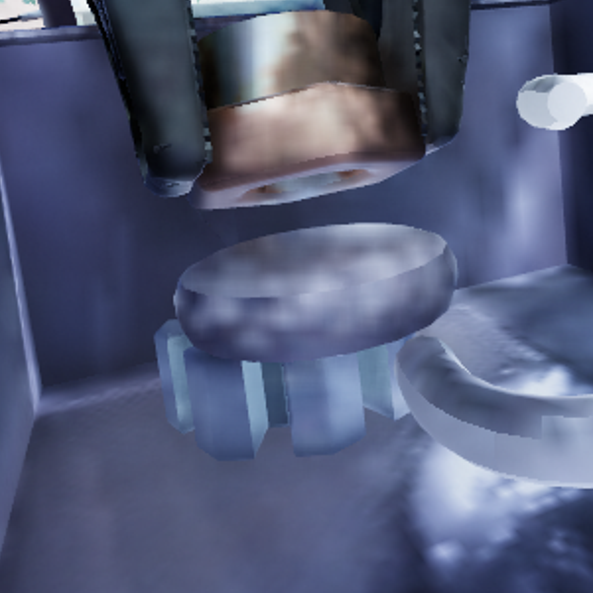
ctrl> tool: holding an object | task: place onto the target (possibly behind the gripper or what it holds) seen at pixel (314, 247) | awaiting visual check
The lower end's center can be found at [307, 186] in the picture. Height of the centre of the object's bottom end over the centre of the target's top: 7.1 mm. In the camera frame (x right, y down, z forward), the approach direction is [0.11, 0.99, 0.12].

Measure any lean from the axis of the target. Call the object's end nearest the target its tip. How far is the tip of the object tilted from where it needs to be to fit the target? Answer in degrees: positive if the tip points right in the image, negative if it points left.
+4°
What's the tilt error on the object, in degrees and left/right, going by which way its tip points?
4° right
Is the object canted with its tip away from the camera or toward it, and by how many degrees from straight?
Tip toward the camera, 14°
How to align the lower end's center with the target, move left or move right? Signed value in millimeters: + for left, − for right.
0.0
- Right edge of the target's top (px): [444, 230]
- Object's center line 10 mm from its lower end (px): [291, 101]
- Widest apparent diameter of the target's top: 267 px
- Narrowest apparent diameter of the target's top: 59 px
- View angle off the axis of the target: 78°
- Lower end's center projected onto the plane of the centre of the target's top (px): [314, 247]
